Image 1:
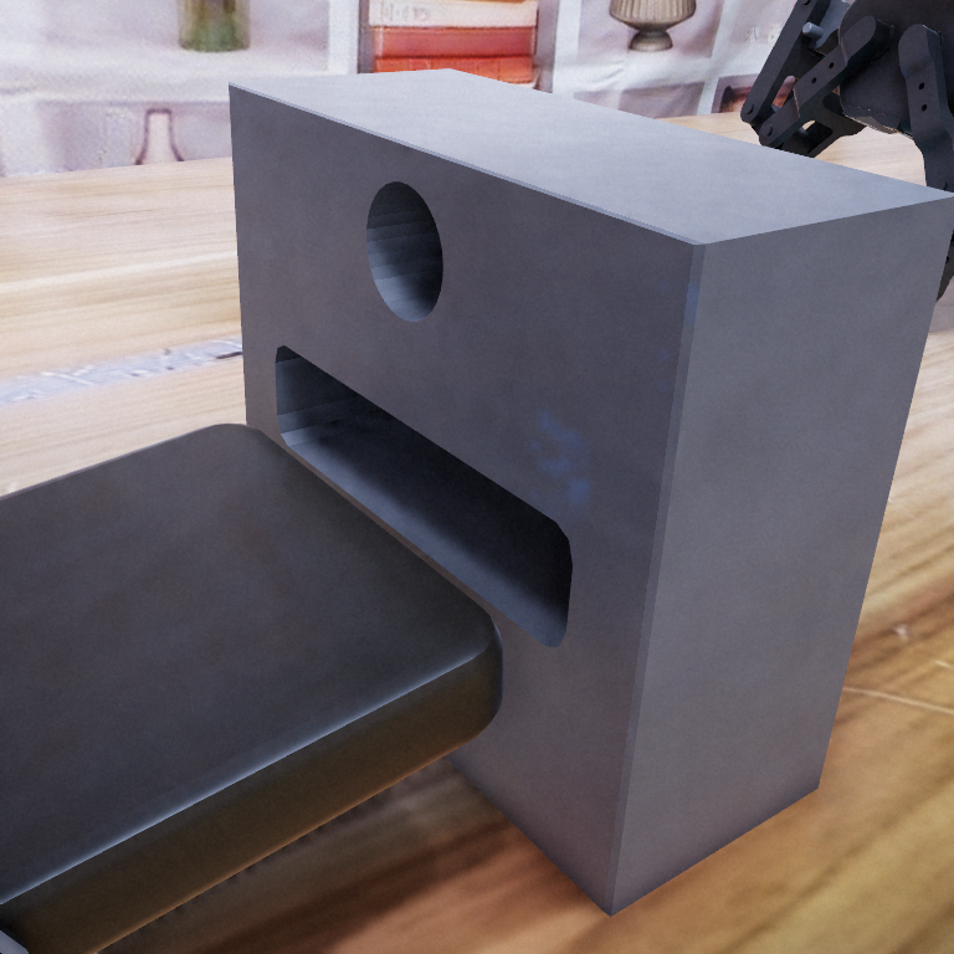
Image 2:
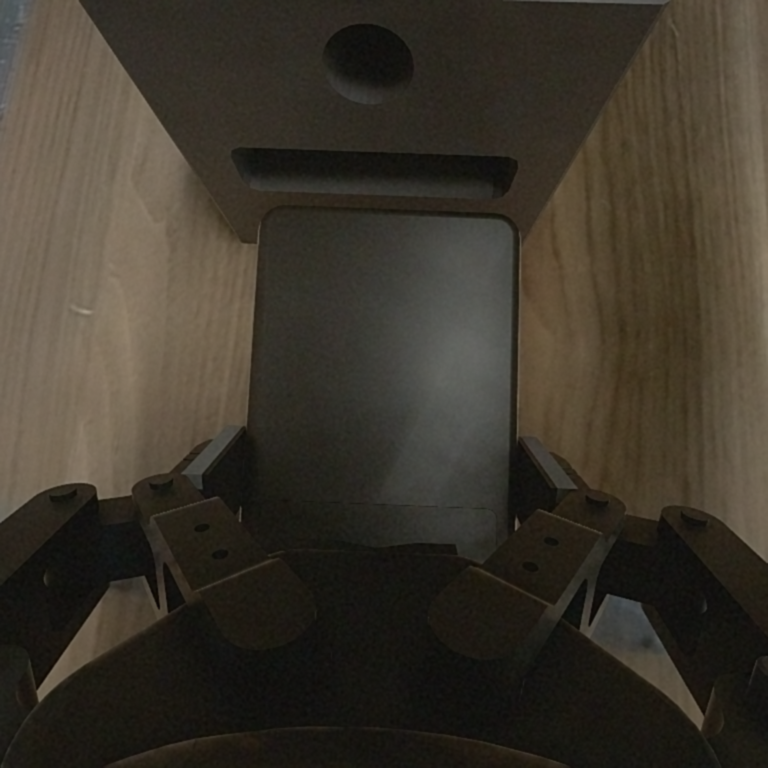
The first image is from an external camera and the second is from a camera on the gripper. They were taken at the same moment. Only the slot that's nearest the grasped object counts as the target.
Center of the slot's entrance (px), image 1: (399,477)
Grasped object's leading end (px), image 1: (367,542)
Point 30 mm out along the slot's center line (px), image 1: (239,524)
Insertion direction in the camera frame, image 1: [0.80, -0.24, 0.55]
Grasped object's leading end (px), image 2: (390,215)
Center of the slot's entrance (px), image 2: (374,175)
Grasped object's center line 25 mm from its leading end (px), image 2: (387,289)
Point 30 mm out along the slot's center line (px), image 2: (368,262)
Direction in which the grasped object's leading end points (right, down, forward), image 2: [0.04, -1.00, 0.08]
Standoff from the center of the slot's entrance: 10.0 mm
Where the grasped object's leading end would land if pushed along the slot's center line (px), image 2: (392,188)
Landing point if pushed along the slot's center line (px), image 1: (417,526)
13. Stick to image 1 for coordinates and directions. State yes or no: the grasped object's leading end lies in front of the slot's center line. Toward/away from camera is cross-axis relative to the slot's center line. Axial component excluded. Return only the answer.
Yes
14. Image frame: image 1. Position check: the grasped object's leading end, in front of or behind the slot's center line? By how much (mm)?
In front, 1.0 mm
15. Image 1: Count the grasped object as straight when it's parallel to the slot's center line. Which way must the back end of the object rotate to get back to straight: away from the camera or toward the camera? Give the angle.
Toward the camera, 3°
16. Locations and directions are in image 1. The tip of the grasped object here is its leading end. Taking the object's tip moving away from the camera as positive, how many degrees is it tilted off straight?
-3°
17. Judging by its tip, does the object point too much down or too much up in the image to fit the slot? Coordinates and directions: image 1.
up
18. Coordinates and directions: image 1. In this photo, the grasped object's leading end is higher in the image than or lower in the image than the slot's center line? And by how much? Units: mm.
Lower, 8.9 mm
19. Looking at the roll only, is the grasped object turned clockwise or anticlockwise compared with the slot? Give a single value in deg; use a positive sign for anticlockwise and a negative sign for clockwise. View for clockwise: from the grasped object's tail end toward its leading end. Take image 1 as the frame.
-1
